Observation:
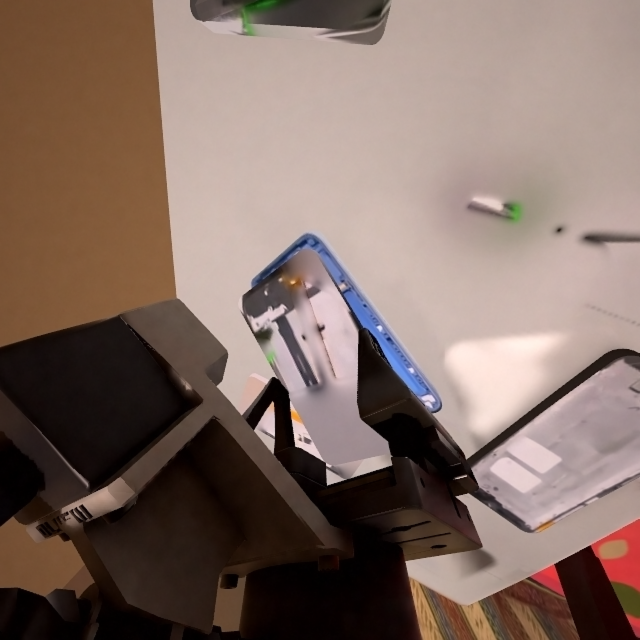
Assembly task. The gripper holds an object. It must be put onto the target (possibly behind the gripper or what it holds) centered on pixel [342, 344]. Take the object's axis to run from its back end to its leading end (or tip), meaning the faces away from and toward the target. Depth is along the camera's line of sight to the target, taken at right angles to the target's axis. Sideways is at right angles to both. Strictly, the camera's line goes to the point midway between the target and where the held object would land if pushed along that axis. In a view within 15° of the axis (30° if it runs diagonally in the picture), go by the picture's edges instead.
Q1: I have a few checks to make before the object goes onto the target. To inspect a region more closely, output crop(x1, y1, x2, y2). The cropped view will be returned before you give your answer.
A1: crop(190, 170, 560, 540)
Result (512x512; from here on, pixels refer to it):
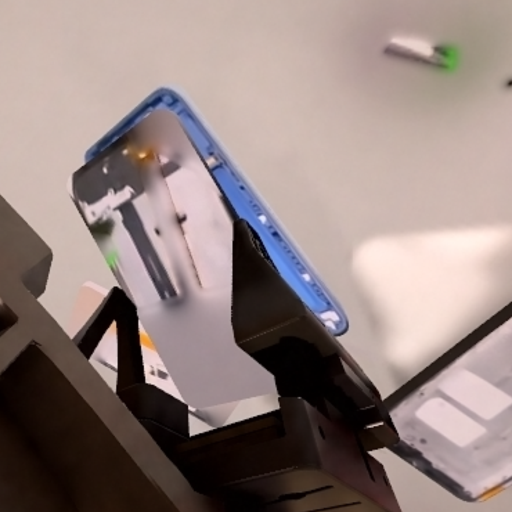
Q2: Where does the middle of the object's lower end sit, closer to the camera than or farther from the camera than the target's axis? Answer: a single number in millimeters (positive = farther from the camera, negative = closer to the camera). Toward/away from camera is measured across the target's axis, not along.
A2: -1.4
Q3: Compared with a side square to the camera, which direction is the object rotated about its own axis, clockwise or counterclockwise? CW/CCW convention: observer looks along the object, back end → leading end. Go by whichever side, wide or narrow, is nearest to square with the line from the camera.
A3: Clockwise
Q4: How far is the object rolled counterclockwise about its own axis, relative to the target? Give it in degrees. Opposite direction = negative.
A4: -3
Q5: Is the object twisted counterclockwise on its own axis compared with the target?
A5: No
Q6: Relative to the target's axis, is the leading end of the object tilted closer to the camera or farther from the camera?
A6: Farther
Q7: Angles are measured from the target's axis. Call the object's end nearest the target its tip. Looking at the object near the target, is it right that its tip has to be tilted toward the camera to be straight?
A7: Yes
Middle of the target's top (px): (211, 241)
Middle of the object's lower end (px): (186, 268)
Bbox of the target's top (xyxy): [78, 74, 356, 363]
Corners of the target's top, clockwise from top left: (78, 158), (166, 74), (356, 331), (244, 363)
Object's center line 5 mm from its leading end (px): (183, 272)
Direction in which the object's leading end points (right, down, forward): [0.31, -0.17, 0.93]
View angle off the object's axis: 26 degrees
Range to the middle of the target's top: 21.1 cm
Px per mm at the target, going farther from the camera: 1.4
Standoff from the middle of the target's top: 35.0 mm
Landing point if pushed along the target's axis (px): (206, 235)
